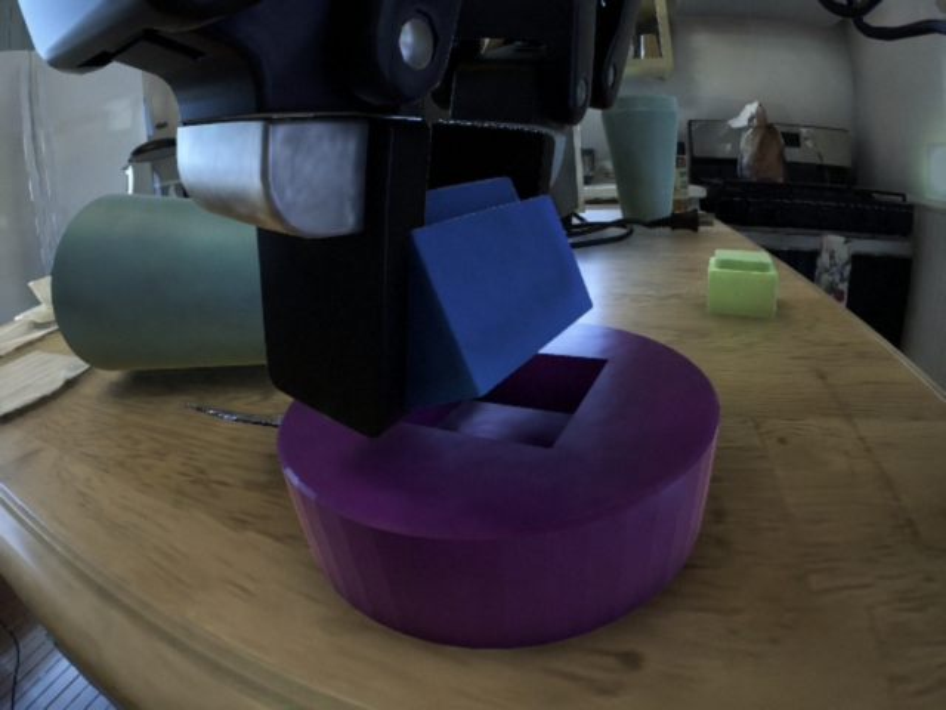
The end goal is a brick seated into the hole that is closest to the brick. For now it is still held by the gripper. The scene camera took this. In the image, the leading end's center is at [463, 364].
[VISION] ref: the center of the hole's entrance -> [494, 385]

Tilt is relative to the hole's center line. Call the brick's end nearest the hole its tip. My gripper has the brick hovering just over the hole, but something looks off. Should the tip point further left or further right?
Further left.
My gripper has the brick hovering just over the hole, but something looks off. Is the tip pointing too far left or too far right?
Too far right.
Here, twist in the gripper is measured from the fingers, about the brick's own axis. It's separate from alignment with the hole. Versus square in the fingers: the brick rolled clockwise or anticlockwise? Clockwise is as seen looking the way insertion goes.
clockwise
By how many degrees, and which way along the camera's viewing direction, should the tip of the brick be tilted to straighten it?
10° away from the camera
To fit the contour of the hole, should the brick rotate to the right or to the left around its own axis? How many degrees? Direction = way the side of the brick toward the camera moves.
right, 8°
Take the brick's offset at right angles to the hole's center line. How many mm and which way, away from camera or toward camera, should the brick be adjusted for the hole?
15.5 mm away from the camera.
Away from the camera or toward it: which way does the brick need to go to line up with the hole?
away
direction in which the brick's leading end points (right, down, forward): [0.39, 0.91, 0.17]
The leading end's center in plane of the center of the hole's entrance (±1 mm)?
no
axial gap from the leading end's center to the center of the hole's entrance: 11.1 mm
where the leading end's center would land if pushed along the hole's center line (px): [470, 427]
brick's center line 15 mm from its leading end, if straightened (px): [452, 267]
